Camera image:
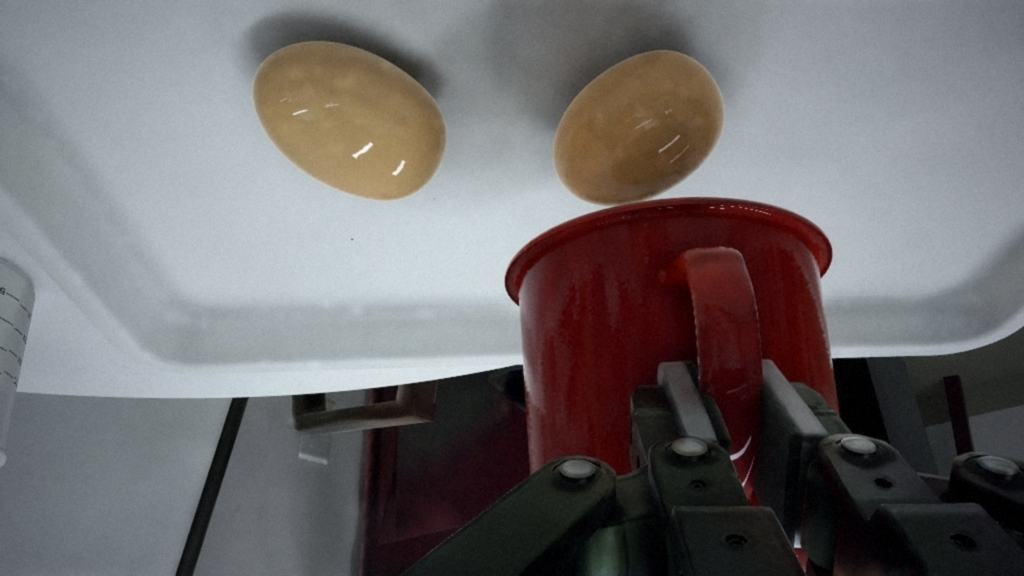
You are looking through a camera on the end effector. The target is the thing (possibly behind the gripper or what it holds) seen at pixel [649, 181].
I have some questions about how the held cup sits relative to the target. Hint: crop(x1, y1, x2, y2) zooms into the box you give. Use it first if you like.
crop(410, 50, 900, 540)
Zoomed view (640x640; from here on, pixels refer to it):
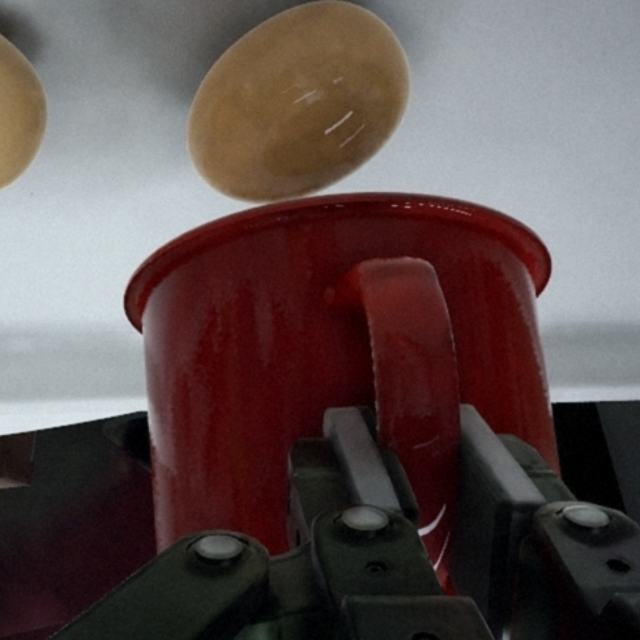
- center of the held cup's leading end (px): (327, 285)
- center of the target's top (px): (312, 171)
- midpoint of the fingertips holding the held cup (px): (393, 460)
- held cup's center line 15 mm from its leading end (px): (334, 348)
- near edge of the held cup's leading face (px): (312, 190)
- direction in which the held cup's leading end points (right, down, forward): [-0.02, -0.92, 0.38]

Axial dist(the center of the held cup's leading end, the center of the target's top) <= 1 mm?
no
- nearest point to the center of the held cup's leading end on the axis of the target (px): (331, 294)
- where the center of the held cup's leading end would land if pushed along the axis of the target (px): (309, 161)

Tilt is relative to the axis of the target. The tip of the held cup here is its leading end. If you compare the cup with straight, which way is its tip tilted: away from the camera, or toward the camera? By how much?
Toward the camera, 7 degrees

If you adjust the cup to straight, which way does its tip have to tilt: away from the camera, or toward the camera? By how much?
Away from the camera, 7 degrees

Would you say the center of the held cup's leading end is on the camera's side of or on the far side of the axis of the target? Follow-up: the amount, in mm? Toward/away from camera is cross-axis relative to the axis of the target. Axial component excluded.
4.1 mm to the camera's side

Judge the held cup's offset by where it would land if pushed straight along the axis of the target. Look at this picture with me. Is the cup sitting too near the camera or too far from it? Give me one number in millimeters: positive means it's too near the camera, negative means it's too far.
+4.1 mm
